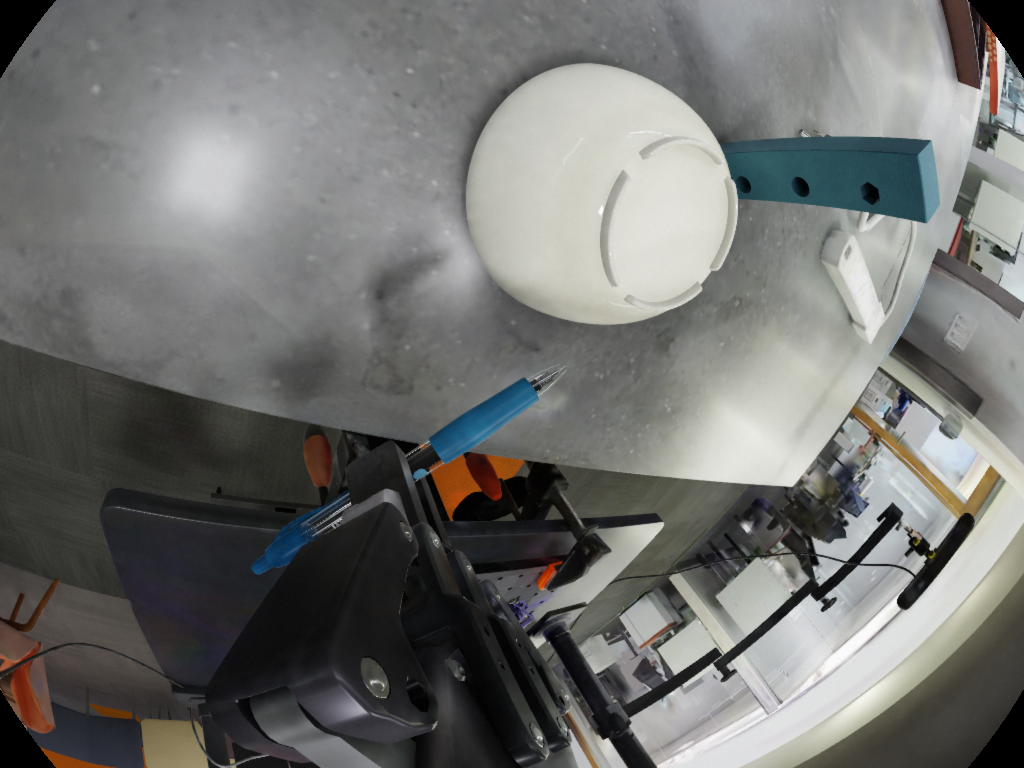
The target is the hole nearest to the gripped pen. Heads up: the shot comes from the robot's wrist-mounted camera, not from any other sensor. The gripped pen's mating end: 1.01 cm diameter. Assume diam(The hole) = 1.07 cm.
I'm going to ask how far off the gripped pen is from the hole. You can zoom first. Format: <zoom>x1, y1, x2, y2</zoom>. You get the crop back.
<zoom>390, 50, 860, 520</zoom>
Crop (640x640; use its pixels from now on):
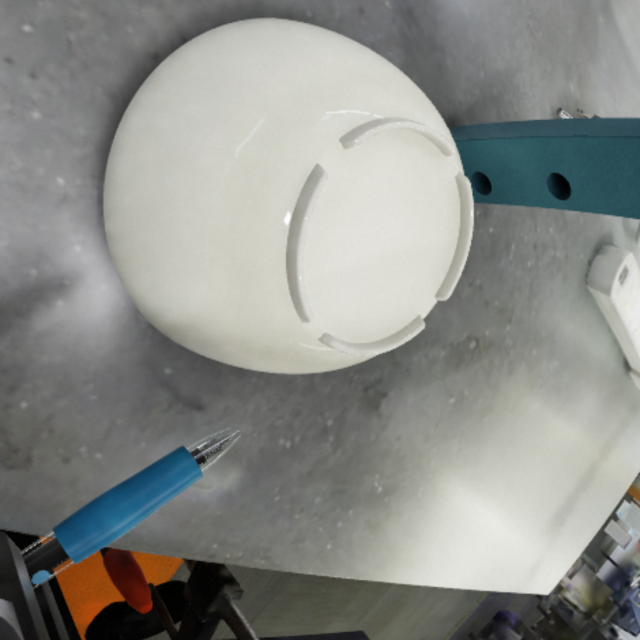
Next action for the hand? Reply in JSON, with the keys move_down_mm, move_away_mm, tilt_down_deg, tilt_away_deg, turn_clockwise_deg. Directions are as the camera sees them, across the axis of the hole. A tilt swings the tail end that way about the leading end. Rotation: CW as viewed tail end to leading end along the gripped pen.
{"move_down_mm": -3.0, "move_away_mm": -4.0, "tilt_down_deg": 2, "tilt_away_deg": 8, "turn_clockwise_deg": 0}
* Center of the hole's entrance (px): (558, 186)
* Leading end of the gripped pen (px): (236, 431)
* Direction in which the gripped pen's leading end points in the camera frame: [0.83, -0.54, 0.15]
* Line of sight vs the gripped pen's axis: 74 degrees
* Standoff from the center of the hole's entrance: 147 mm
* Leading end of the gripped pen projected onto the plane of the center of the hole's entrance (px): (557, 198)
